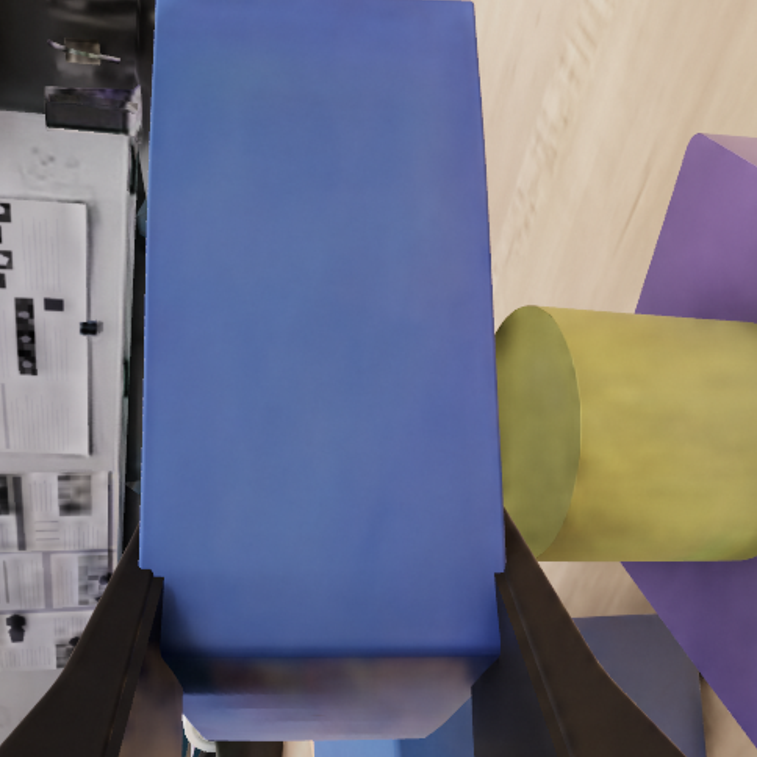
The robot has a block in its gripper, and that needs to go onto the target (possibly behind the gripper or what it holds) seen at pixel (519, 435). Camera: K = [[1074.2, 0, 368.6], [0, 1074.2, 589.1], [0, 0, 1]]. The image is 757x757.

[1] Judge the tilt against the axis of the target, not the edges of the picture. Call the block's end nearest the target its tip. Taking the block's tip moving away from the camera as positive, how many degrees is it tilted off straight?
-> -13°

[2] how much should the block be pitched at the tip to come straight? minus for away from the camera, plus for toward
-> -13°

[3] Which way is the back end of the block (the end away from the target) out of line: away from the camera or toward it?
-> Away from the camera

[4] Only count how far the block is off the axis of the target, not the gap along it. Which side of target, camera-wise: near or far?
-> Near.

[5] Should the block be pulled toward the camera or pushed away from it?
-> pushed

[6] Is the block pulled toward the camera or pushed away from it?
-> pulled
